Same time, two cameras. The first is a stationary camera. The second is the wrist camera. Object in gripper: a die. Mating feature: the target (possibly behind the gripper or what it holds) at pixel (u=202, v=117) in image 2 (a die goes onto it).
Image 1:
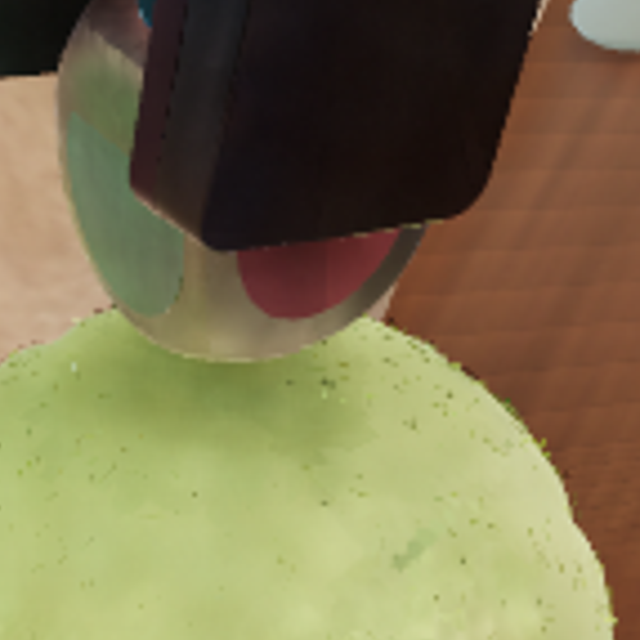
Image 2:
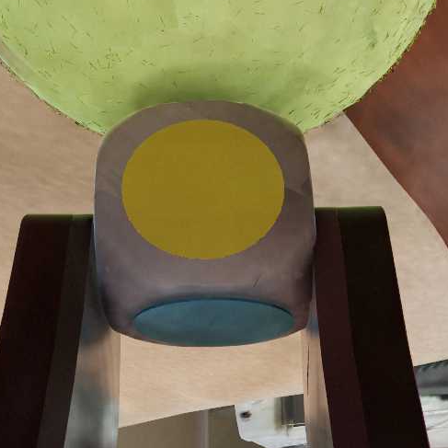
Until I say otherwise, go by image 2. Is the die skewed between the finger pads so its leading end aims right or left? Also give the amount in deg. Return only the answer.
1° left
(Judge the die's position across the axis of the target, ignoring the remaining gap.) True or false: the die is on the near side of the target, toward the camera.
True
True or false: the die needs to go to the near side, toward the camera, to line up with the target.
False
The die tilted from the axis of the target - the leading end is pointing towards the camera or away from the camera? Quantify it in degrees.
1° towards
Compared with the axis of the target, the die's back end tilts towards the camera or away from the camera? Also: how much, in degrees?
1° away
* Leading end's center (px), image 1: (239, 278)
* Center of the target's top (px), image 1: (194, 369)
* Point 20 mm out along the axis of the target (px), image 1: (184, 99)
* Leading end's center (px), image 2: (204, 145)
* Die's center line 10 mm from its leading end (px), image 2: (205, 232)
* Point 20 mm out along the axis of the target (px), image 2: (204, 284)
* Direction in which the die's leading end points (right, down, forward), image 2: [-0.03, -0.89, 0.45]
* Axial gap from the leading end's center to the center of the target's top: 5.9 mm
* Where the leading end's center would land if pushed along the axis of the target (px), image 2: (203, 98)
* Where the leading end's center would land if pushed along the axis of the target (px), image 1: (240, 352)
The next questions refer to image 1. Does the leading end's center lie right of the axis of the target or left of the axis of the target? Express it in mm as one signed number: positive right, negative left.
3.3
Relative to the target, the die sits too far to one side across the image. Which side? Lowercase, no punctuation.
right
